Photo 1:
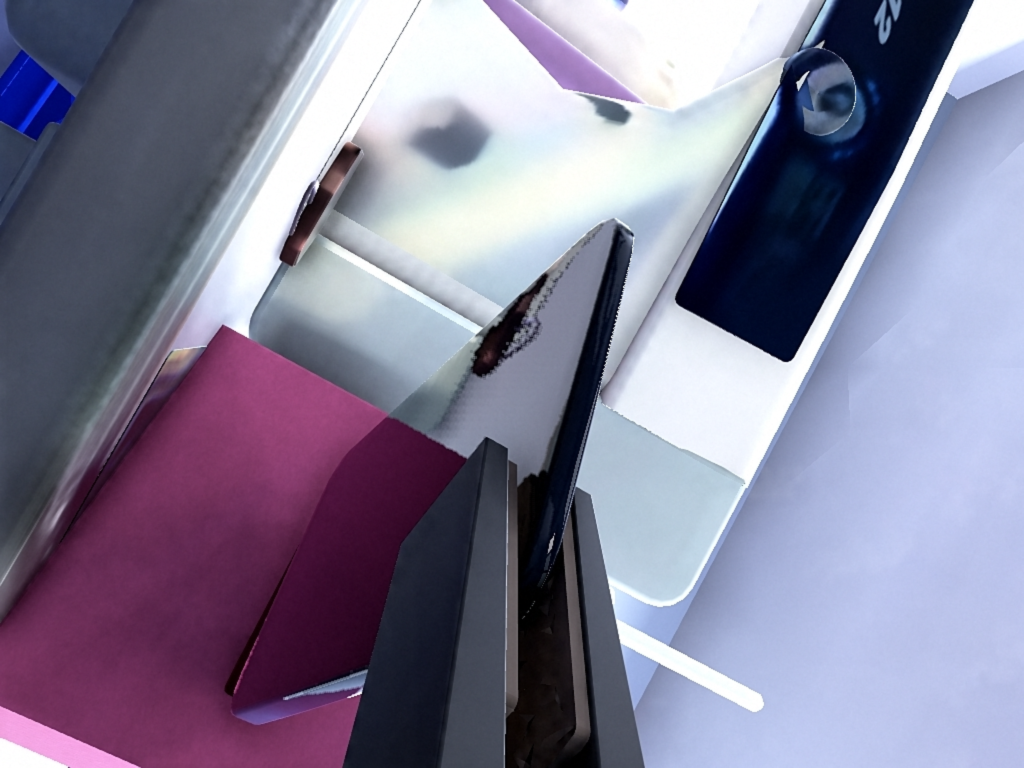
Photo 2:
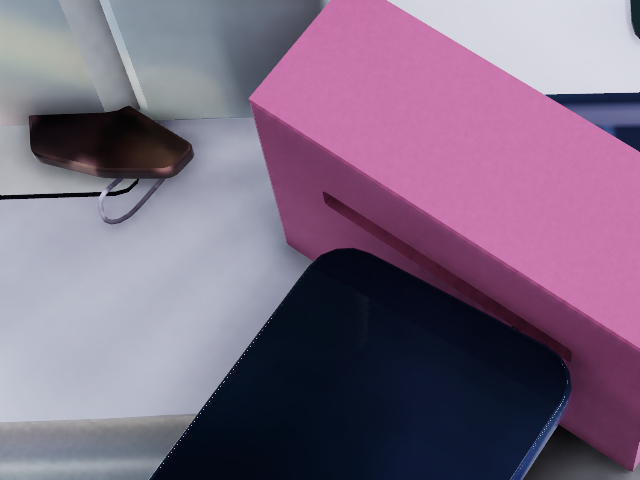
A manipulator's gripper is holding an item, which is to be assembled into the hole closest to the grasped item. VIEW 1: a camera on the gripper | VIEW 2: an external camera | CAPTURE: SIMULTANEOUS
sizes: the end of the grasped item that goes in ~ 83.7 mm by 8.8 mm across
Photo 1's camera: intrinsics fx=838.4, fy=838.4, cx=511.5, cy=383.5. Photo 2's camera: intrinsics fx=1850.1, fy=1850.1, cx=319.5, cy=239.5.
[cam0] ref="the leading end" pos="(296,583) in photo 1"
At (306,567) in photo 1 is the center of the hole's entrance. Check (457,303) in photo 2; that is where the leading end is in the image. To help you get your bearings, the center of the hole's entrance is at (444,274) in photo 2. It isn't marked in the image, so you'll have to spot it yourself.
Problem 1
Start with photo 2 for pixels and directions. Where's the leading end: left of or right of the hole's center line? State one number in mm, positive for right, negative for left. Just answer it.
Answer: 7.9
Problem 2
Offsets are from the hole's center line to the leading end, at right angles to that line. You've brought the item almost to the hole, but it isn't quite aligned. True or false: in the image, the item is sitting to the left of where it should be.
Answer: False
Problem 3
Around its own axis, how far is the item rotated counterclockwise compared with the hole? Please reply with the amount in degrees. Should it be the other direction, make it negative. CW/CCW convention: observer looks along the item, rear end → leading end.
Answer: 4
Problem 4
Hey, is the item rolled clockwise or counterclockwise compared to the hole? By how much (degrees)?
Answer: counterclockwise, 4 degrees
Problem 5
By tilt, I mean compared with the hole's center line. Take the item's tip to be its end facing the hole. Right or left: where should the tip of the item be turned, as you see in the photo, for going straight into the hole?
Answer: right
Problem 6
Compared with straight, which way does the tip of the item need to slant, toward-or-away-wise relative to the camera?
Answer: Toward the camera
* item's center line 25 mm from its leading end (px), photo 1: (323,564)
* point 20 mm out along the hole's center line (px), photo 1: (323,544)
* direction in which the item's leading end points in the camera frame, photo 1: [-0.50, 0.40, 0.77]
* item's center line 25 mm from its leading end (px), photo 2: (410,371)
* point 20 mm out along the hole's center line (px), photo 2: (402,329)
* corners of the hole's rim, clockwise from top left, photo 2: (321,188), (572,350), (570,363), (325,204)
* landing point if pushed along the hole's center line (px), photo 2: (467,290)
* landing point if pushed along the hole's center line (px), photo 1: (292,588)
